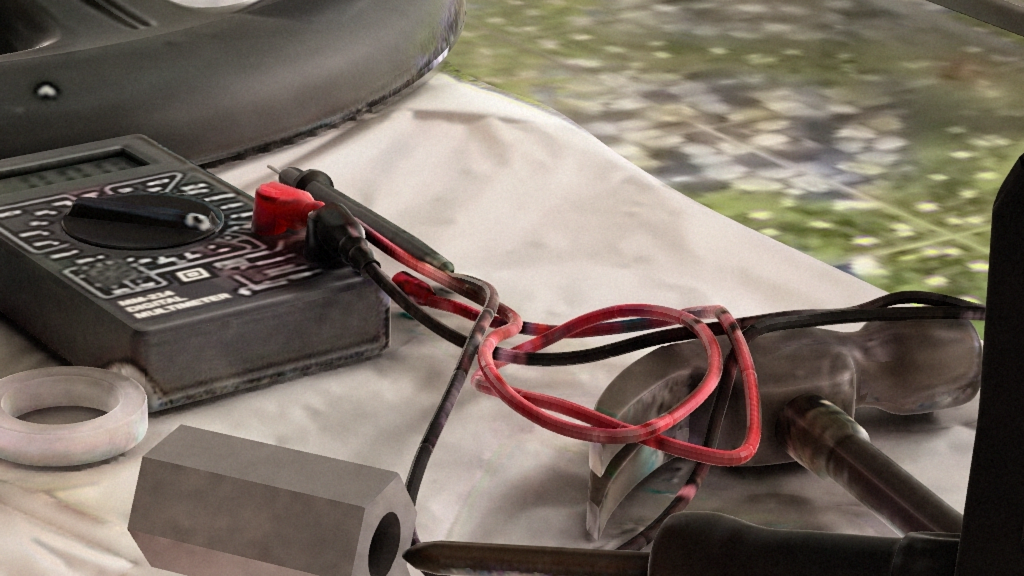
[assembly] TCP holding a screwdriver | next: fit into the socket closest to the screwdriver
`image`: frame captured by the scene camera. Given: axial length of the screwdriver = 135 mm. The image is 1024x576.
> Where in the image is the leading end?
(403, 554)
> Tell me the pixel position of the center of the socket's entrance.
(384, 546)
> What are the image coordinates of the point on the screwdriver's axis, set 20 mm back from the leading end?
(504, 562)
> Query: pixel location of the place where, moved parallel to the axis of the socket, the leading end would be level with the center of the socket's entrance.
(396, 553)
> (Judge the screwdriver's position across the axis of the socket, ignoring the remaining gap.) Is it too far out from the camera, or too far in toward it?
Too far out from the camera, 5.6 mm.
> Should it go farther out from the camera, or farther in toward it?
Farther in toward the camera, 5.6 mm.
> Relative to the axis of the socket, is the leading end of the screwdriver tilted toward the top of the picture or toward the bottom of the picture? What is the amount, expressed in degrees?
8° down
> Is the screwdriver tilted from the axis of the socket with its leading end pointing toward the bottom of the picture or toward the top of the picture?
down
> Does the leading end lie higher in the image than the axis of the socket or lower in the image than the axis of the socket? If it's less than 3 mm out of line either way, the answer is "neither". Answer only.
neither
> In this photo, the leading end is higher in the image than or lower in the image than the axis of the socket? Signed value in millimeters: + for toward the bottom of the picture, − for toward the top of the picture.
0.7
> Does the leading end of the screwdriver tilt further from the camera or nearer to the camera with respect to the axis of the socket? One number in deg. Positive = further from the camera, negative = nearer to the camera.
5
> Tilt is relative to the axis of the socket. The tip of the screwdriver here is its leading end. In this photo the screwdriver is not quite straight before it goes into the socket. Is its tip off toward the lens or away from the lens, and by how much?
Away from the lens, 5°
